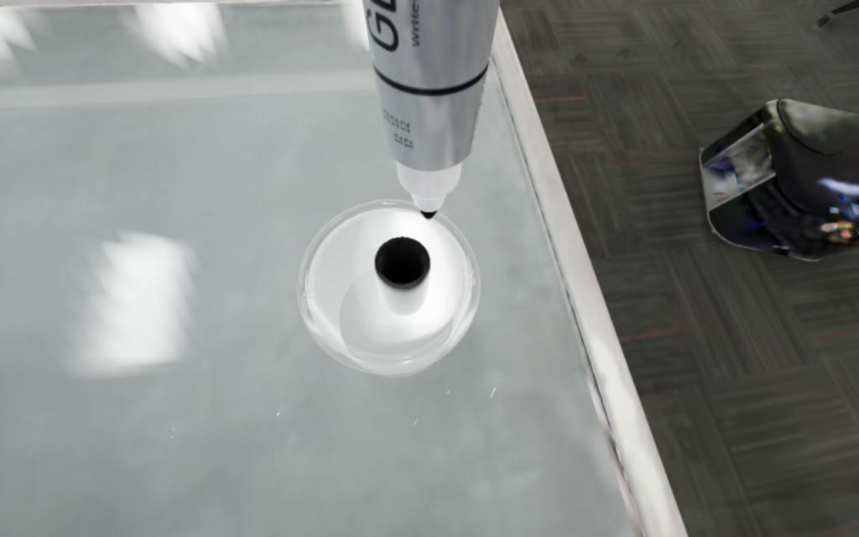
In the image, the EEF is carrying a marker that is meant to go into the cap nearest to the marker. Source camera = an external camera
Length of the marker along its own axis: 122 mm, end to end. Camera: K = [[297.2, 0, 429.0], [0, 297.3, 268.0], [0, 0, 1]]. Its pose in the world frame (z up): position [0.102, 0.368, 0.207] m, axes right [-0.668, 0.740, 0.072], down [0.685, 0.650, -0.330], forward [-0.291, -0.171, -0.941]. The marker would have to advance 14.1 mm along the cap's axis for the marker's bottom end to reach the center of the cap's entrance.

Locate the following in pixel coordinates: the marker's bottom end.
(428, 217)

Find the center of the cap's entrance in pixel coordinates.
(402, 261)

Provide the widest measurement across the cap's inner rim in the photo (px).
48

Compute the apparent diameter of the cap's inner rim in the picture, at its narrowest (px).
44

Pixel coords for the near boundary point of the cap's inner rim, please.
(400, 284)

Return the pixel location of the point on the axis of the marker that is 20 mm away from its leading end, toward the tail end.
(429, 155)

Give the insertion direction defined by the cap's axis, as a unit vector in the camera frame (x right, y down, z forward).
[-0.07, 0.33, 0.94]

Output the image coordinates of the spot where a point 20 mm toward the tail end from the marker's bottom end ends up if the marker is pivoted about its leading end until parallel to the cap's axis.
(435, 163)

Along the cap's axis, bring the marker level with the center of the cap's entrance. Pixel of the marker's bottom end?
(425, 240)

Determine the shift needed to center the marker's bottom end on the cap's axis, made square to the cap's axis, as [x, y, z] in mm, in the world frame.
[9.2, -0.3, 0.0]

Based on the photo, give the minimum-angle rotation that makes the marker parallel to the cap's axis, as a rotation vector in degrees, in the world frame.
[-6, 2, 0]

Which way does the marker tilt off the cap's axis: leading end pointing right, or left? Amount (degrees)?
4° right

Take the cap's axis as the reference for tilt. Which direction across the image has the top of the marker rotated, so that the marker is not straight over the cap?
Left

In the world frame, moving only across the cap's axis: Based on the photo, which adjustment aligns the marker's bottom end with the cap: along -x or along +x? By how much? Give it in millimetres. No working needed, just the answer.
9.2 mm +x

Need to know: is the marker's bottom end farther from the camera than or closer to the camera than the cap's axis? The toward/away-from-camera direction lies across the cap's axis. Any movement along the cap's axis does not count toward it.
farther

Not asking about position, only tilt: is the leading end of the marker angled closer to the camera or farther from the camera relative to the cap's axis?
closer

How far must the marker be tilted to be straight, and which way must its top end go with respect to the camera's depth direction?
5 degrees, top end toward the camera

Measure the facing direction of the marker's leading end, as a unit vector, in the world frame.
[0.03, 0.11, -0.99]

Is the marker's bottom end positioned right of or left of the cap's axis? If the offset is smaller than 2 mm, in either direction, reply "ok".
right

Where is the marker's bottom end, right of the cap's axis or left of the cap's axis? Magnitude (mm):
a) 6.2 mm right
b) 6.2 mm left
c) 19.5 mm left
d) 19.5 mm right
a
